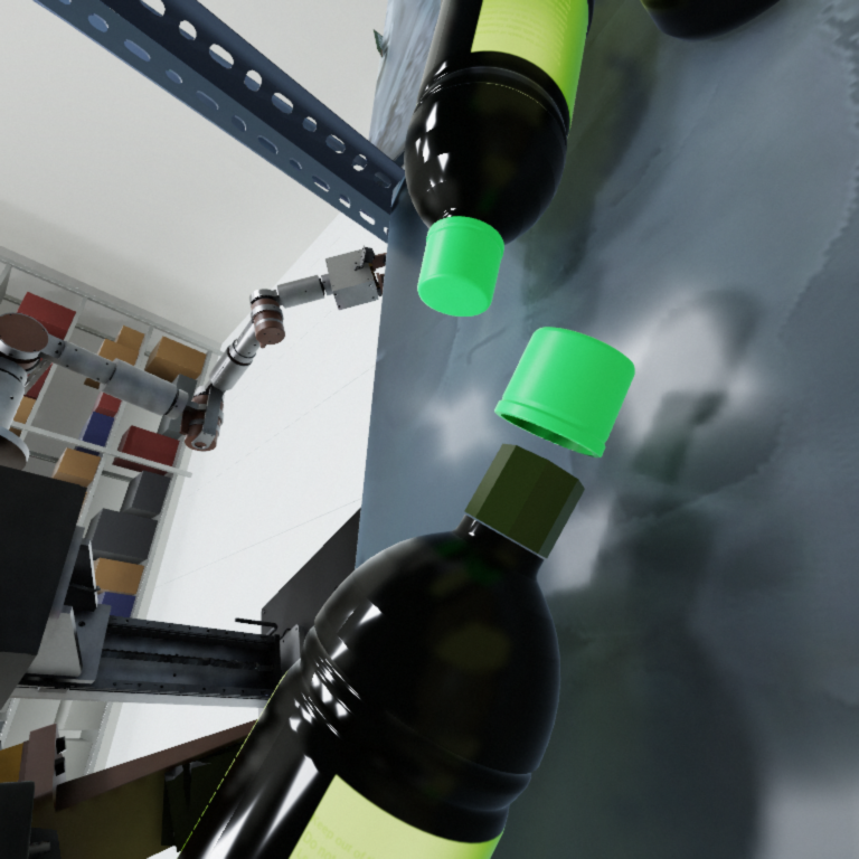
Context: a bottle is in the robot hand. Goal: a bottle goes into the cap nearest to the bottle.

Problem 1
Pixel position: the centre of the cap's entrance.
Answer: (545, 434)
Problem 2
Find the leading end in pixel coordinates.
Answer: (543, 465)
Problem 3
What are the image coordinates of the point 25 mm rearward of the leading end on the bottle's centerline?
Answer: (498, 546)
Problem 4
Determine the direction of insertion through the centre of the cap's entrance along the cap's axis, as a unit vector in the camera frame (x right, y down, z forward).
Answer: [0.42, -0.91, 0.02]
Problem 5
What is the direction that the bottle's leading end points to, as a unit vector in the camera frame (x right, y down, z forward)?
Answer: [0.50, -0.86, 0.11]
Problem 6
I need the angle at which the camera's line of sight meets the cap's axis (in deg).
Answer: 84
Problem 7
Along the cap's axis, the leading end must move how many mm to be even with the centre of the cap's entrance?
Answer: 7.7 mm
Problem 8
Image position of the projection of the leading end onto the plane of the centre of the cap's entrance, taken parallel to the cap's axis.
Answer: (555, 439)
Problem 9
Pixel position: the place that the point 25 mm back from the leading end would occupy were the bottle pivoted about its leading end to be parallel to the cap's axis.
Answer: (505, 549)
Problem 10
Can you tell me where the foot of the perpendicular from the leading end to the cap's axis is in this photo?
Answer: (533, 460)
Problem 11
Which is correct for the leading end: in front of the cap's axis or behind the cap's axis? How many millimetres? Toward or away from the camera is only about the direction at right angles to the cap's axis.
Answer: Hard to tell from this view: somewhere between 1.0 mm behind and 14.0 mm behind. I'd look again from closer, or from another side.
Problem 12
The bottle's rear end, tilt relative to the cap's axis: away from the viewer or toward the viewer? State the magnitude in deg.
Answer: 6 degrees toward
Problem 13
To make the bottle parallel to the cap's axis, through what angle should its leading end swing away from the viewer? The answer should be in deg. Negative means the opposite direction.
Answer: -6
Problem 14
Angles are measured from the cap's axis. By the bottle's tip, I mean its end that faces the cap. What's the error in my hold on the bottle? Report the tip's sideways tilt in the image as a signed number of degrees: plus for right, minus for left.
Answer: 4°
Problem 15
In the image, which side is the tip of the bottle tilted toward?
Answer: Right
